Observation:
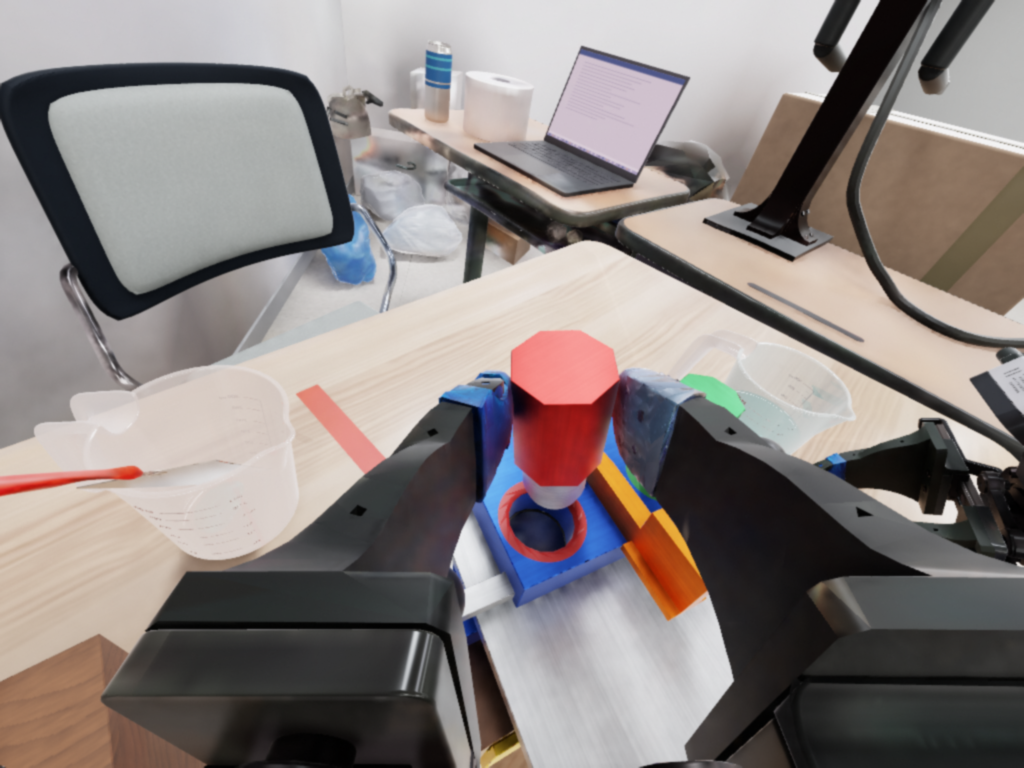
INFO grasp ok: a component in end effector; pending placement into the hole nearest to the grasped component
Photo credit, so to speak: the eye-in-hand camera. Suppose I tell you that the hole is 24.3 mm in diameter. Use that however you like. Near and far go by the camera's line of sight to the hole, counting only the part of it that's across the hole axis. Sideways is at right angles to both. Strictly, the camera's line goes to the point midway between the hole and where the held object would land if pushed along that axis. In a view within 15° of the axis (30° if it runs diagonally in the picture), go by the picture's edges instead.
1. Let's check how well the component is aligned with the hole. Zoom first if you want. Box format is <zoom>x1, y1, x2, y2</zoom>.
<zoom>420, 300, 770, 650</zoom>
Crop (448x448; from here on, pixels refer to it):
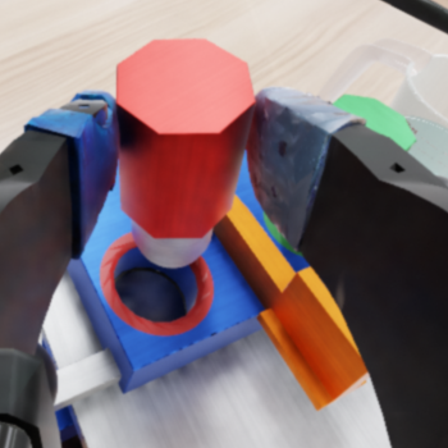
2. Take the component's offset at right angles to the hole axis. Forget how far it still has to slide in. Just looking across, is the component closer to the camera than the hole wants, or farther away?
farther away
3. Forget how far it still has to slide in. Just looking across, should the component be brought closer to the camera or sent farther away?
closer
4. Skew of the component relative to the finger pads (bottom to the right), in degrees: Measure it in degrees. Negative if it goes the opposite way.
0.5
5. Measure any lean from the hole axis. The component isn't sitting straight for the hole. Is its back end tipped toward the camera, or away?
Toward
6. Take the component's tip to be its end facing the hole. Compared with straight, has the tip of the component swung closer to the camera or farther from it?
farther
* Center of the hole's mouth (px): [157, 278]
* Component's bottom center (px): [170, 236]
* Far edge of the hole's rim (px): [171, 243]
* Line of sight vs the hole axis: 32.4°
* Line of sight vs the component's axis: 29.5°
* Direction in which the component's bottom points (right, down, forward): [0.03, 0.68, 0.74]
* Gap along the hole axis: 5 mm
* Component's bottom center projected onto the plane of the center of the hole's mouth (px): [166, 246]
